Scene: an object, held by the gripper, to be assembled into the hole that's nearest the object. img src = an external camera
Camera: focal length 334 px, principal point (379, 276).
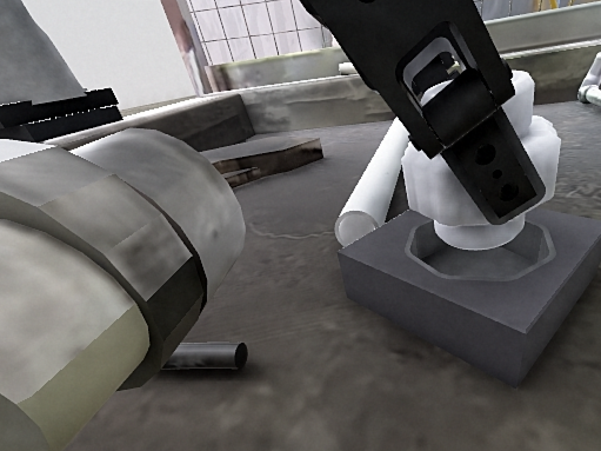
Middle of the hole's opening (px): (476, 239)
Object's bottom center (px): (478, 227)
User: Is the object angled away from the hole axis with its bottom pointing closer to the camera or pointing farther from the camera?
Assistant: Farther
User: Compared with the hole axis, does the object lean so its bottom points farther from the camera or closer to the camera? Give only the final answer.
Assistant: Farther
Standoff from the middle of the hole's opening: 6.0 mm
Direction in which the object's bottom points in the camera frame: [0.20, 0.77, 0.61]
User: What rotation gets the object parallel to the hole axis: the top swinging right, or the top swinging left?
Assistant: Right
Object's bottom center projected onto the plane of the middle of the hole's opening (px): (477, 238)
